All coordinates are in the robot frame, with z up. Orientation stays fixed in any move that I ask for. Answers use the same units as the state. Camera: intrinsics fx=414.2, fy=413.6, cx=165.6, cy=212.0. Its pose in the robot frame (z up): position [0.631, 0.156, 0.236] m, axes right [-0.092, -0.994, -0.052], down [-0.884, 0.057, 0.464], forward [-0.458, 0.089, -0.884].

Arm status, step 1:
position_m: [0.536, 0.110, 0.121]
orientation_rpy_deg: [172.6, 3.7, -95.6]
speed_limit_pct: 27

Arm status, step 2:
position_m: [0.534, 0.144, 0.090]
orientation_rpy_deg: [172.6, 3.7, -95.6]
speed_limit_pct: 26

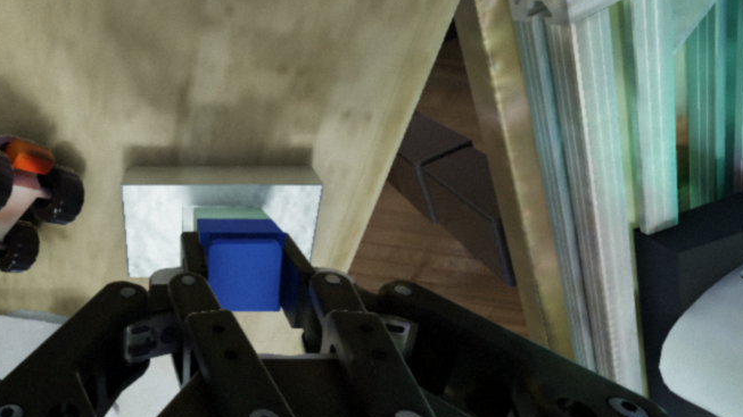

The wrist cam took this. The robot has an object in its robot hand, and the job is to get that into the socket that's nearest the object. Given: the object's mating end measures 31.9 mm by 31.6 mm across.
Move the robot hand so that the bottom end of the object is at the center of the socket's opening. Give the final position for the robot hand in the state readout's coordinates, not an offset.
[0.532, 0.149, 0.083]
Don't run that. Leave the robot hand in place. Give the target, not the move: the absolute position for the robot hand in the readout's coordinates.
[0.534, 0.144, 0.090]
